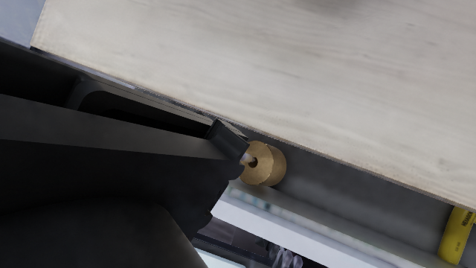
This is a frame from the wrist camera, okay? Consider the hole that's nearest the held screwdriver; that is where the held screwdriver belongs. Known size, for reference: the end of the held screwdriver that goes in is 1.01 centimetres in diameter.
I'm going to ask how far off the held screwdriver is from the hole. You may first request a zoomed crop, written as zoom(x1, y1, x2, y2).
zoom(210, 100, 310, 200)
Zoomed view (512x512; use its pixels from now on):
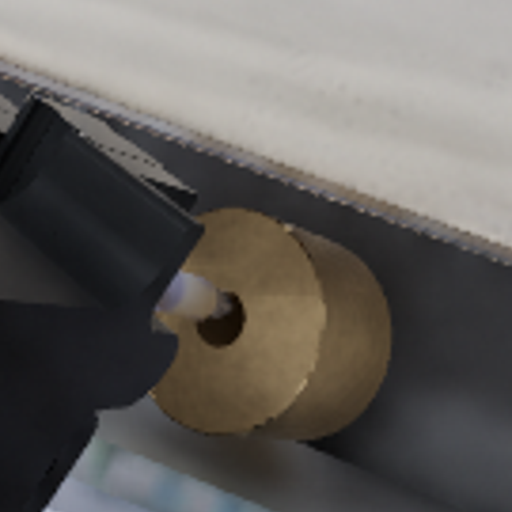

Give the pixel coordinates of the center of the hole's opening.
(220, 318)

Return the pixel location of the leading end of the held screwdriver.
(229, 307)

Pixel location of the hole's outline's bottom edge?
(213, 347)

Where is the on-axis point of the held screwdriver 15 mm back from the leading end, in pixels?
(195, 298)

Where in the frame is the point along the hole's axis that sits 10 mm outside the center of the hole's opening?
(197, 312)

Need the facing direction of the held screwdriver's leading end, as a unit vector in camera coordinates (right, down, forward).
[0.58, 0.24, 0.78]

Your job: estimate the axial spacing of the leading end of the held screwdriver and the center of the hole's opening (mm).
0.4

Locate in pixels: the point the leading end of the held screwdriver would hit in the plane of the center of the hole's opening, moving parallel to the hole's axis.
(230, 307)

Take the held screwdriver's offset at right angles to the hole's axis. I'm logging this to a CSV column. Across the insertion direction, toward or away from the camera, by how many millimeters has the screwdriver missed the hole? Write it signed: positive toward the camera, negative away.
2.1

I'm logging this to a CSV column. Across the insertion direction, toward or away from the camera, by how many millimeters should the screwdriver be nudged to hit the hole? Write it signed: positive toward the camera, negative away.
-2.1

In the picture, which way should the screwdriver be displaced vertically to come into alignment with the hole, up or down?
Down

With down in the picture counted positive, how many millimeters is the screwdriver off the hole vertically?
-3.2 mm
